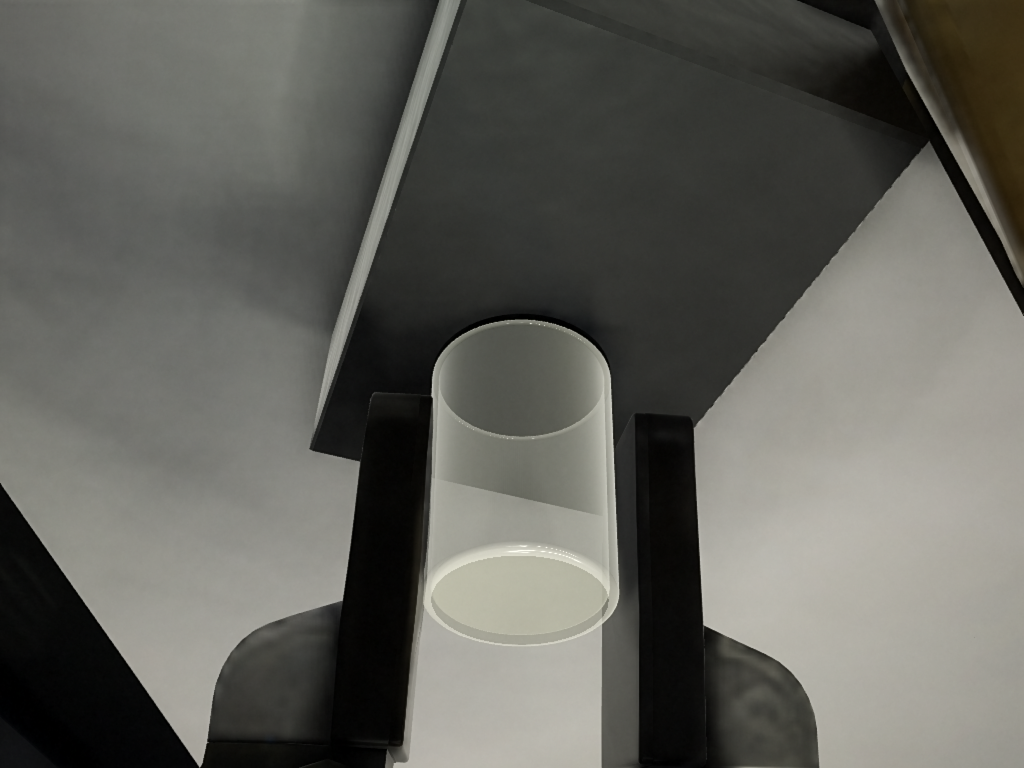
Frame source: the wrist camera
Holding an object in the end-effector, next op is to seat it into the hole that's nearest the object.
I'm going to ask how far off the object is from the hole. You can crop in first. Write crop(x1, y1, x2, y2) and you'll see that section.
crop(320, 240, 770, 690)
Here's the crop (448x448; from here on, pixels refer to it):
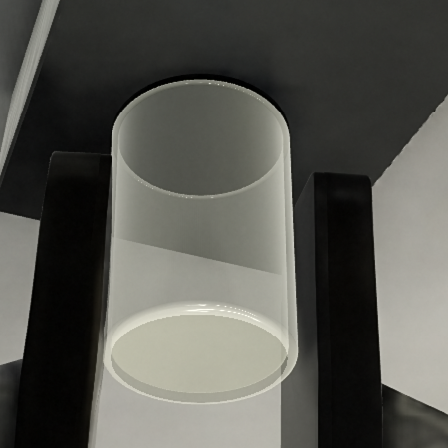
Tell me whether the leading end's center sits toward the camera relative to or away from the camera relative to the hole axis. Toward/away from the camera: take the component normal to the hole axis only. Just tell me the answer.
toward
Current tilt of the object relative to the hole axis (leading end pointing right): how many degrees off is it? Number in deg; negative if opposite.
0
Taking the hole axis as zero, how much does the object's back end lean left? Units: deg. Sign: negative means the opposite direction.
0
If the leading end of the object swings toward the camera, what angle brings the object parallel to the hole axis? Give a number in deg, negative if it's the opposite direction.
0
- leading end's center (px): (200, 142)
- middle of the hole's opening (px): (200, 138)
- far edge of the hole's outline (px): (200, 194)
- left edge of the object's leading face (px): (112, 142)
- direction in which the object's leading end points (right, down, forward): [0.01, -0.73, 0.68]
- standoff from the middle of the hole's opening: 2.9 mm
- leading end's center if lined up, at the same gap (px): (200, 154)
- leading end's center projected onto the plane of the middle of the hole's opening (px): (200, 126)
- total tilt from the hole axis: 0 deg
